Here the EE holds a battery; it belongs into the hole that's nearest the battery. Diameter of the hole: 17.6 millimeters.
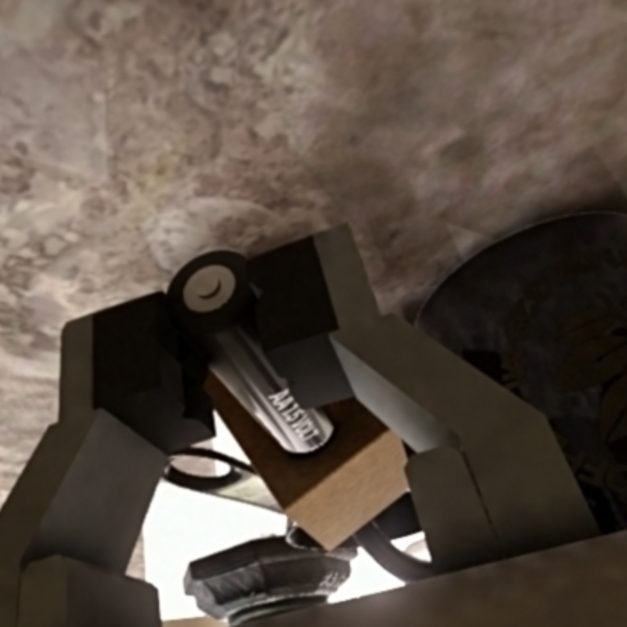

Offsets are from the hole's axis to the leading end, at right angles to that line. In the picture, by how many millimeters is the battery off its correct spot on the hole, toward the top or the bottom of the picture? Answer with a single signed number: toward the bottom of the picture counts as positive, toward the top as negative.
+1.4 mm
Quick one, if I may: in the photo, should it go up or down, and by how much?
Up, 1.4 mm
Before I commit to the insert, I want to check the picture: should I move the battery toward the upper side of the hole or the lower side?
Move it toward the upper side in the picture.
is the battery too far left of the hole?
no
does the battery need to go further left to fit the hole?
yes
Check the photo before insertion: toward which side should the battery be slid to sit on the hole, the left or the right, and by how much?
The left, 1.1 mm
